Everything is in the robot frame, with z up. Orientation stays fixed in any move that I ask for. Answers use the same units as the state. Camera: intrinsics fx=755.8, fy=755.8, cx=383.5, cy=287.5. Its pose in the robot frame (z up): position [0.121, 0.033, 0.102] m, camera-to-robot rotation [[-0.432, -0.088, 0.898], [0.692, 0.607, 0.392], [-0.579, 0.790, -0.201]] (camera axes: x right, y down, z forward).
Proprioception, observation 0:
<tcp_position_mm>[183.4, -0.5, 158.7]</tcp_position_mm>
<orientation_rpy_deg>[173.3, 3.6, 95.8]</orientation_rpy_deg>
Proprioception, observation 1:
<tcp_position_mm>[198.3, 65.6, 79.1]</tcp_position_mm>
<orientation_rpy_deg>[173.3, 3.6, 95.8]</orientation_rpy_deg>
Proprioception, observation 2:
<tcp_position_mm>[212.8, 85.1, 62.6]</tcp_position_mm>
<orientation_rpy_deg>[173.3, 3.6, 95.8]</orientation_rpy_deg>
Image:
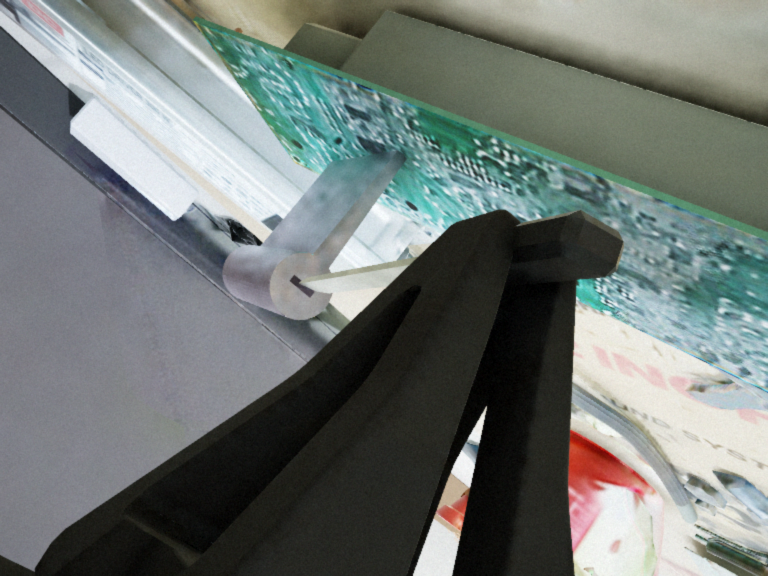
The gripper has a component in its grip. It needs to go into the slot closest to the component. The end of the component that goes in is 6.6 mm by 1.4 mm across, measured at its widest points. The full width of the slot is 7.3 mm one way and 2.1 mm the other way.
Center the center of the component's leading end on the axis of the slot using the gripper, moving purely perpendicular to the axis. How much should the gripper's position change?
[0.0, -0.3, 0.4]
